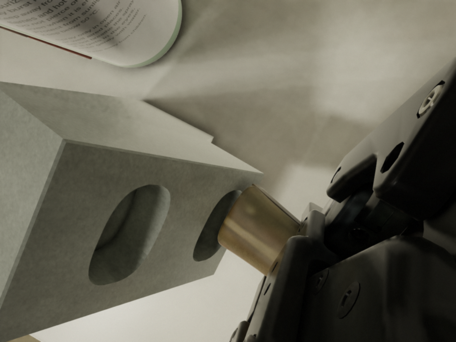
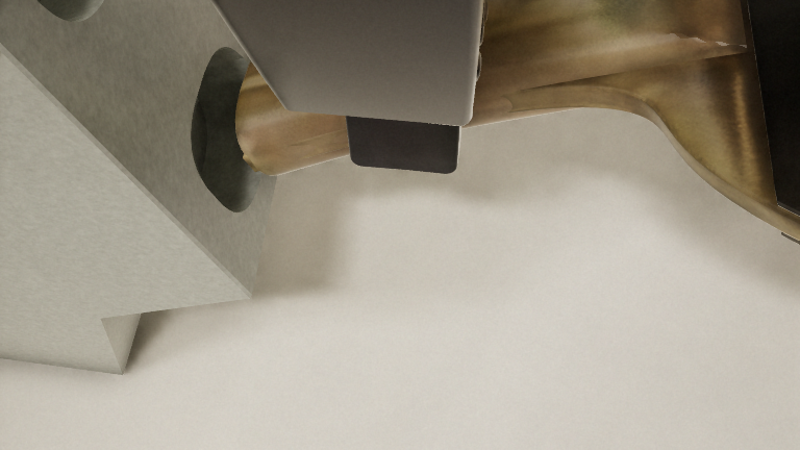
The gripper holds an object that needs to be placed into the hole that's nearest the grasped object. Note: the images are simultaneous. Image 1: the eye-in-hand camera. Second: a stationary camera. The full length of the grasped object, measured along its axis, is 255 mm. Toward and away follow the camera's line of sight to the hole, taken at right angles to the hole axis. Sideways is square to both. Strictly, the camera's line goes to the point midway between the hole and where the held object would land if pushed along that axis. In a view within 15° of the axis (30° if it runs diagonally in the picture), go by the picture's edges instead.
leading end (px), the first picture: (237, 213)
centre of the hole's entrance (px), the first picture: (219, 226)
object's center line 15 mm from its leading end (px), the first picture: (261, 232)
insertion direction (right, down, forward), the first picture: [-0.75, -0.46, 0.48]
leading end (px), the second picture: (263, 109)
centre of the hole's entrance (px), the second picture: (233, 128)
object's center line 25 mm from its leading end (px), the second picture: (361, 88)
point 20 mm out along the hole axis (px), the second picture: (315, 110)
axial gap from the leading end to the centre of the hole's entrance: 3 mm
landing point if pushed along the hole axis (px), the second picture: (251, 112)
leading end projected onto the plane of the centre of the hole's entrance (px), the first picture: (232, 209)
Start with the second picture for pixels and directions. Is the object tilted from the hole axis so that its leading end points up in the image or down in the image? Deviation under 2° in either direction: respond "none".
none
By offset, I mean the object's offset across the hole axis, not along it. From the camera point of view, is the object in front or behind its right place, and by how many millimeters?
Behind, 10 mm
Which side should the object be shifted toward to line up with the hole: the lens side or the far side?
the lens side
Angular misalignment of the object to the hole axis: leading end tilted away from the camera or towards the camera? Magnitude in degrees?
4.1° away
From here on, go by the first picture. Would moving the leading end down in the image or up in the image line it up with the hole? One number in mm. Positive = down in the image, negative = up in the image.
10
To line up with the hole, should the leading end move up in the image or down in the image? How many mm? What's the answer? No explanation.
10 mm down
